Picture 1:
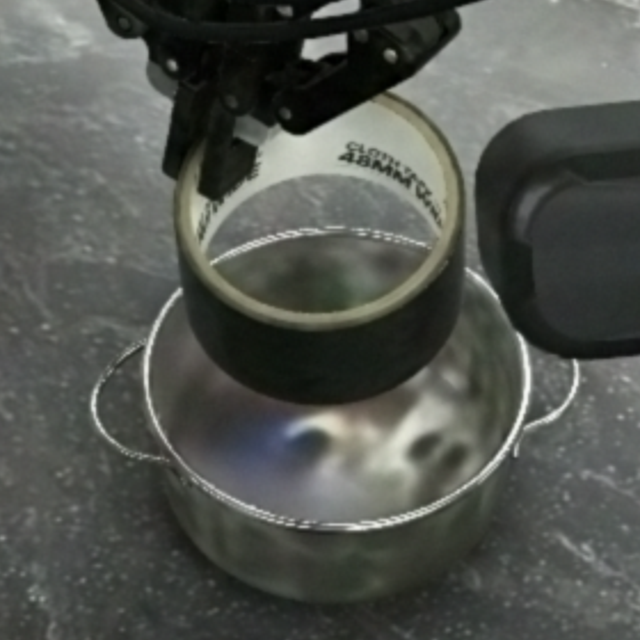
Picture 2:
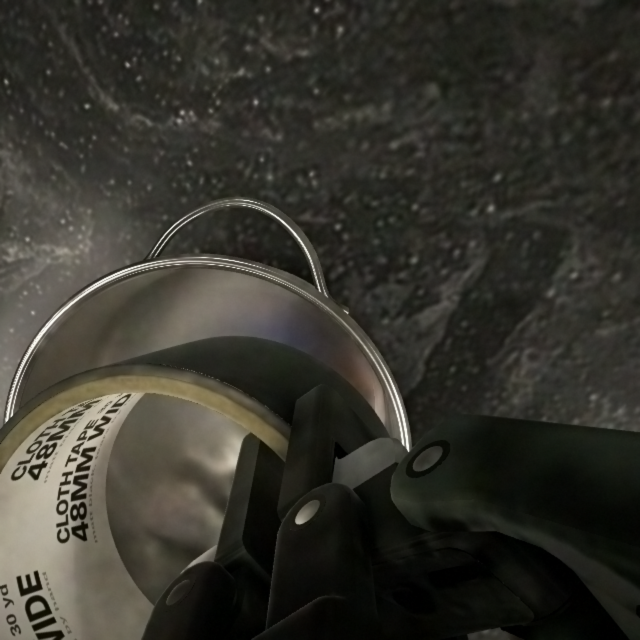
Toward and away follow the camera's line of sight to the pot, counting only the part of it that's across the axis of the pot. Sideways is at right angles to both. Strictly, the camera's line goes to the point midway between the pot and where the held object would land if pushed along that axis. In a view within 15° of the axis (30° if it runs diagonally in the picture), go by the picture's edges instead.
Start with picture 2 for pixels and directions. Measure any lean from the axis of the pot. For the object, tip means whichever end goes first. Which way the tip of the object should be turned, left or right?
It should be turned to the left.

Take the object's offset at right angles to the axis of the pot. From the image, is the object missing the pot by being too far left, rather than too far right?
No
